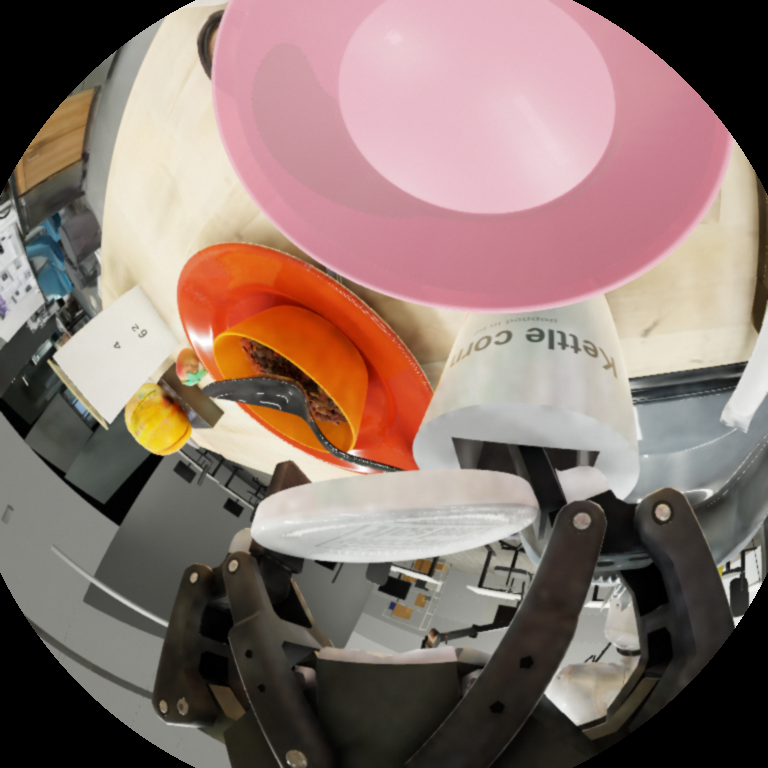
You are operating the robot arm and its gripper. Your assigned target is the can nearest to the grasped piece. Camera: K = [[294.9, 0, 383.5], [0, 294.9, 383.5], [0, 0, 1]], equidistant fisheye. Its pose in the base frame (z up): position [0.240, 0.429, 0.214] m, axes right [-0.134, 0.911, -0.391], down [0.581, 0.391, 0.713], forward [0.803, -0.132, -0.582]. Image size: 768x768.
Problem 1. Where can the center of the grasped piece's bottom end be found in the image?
[395, 523]
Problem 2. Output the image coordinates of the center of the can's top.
[522, 481]
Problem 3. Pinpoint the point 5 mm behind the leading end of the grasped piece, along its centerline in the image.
[397, 539]
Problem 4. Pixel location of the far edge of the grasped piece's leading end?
[405, 543]
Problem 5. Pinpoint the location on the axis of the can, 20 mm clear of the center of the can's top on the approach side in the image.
[509, 541]
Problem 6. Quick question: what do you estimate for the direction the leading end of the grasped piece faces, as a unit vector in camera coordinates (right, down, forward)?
[-0.06, -0.76, 0.65]
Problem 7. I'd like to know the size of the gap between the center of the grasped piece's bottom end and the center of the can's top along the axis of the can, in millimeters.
24 mm
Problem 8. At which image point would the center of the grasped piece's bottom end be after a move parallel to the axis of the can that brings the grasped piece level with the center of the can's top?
[424, 453]
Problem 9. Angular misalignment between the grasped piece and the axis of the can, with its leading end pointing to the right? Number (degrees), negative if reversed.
-26
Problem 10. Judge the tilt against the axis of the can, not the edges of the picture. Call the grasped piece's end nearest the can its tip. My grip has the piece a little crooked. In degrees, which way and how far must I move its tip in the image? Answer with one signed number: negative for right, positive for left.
-26°
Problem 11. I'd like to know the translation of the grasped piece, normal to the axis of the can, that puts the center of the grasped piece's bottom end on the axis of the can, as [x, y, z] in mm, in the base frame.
[-7.6, 31.9, 0.0]
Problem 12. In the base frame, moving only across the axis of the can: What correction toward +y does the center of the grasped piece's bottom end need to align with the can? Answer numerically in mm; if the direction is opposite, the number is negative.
32
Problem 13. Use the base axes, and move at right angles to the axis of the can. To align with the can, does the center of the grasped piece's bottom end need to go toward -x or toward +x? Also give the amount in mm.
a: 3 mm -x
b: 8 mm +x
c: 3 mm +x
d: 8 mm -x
d
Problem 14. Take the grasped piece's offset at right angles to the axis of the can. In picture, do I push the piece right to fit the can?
Yes
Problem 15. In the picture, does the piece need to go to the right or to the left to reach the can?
It needs to go to the right.
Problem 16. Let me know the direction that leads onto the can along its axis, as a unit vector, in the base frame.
[0.00, 0.00, -1.00]
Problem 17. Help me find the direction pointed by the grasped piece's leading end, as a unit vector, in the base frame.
[0.08, -0.44, -0.89]
